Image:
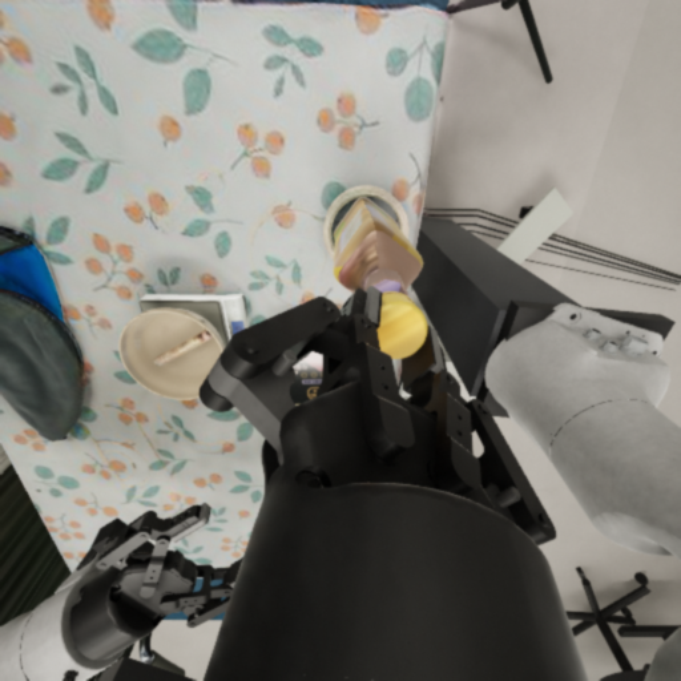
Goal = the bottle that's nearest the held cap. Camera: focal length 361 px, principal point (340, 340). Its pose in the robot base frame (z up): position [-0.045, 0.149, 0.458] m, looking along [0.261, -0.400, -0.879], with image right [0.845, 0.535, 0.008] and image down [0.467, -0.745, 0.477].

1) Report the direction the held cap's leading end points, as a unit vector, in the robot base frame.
[0.04, -0.18, -0.98]
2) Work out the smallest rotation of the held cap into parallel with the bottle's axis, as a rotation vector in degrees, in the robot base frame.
[10, 2, 0]
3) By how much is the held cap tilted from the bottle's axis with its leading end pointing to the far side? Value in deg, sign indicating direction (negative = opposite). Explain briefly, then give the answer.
If it were straight, the held cap would be seen about 27° from end-on
It's seen about 19° from end-on
Its back end leans 27 - 19 = 8° to the near side, so its leading end points to the far side
=> 8
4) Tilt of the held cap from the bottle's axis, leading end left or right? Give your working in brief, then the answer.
Leading end at (389, 320)
20 mm back along its center line: (397, 330)
If it were straight, that would be at (394, 336)
The difference has a component of 4.5 px right
At about 1.98 px/mm, that's 4.5 / 1.98 = 2.3 mm
Its back end leans asin(2.3 / 20) = 7° that way, so its leading end points left
=> left
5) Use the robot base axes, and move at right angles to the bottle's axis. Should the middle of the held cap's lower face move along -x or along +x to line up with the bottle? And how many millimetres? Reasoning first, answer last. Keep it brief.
Move right ≈ 2.7 mm, along [0.62, 0.79, 0.00]
Move to the far side ≈ 0.9 mm, along [0.79, -0.62, 0.00]
x: 2.7 × 0.62 + 0.9 × 0.79 = 2.4 mm
=> 2.4 mm +x
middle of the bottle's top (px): (387, 296)
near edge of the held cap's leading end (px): (380, 293)
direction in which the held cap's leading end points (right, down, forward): [-0.07, -0.32, 0.95]
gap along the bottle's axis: 35.0 mm
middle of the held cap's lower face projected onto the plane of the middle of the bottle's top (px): (382, 296)
